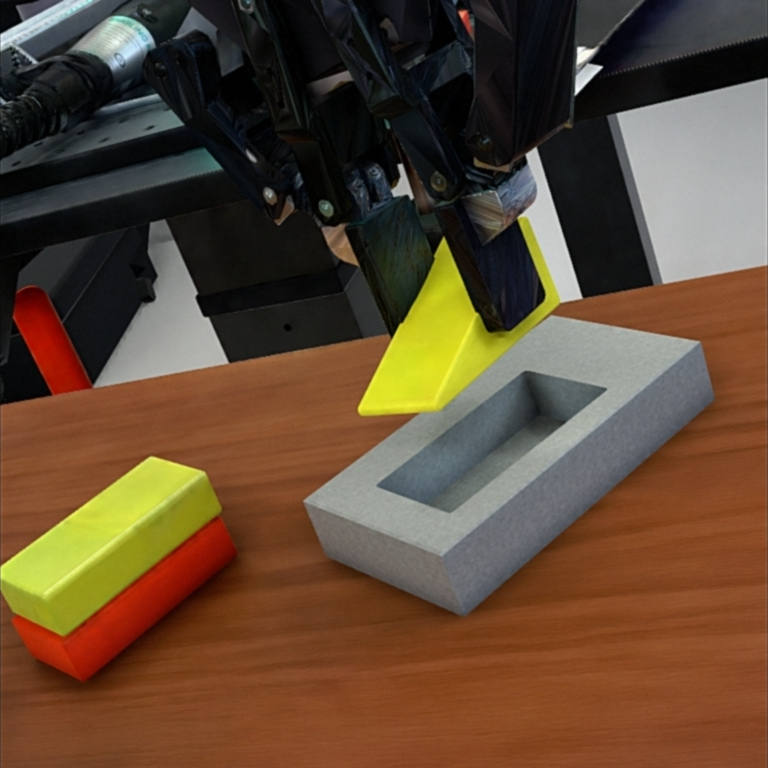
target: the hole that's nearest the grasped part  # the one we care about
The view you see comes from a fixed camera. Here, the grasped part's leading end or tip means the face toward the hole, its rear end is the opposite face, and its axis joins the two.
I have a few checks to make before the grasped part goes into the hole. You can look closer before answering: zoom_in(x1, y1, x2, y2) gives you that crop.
zoom_in(240, 160, 680, 600)
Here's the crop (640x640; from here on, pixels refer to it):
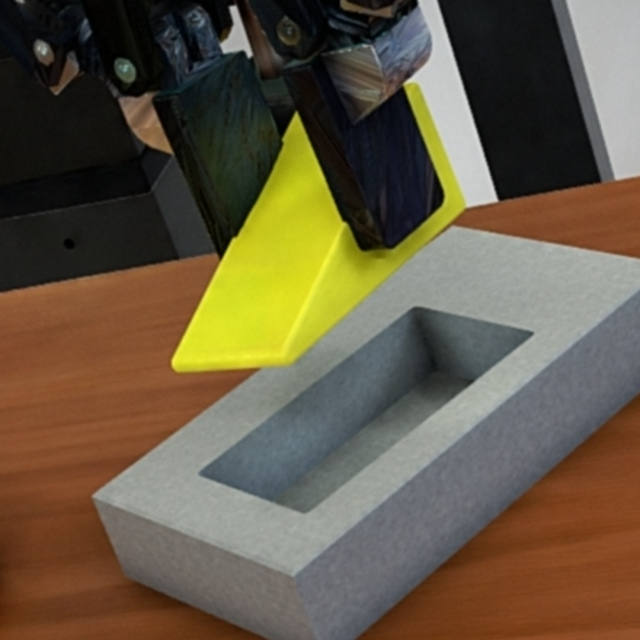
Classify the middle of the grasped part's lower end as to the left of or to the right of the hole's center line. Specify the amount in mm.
0.6 mm left
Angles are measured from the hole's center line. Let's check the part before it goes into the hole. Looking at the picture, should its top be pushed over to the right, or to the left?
Right
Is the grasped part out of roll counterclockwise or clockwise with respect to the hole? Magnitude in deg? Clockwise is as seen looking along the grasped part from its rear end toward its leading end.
11° counterclockwise
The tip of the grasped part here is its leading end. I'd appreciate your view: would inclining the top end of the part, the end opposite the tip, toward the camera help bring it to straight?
Yes
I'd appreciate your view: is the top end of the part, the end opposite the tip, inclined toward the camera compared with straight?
No
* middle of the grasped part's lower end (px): (325, 290)
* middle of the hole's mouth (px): (366, 403)
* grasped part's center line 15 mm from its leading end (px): (294, 218)
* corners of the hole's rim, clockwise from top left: (194, 474), (415, 305), (536, 332), (309, 515)
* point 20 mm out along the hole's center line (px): (336, 314)
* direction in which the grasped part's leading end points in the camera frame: [0.39, 0.86, 0.32]
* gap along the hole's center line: 25.6 mm
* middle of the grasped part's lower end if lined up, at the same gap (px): (328, 289)
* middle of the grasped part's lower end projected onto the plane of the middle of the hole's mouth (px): (363, 403)
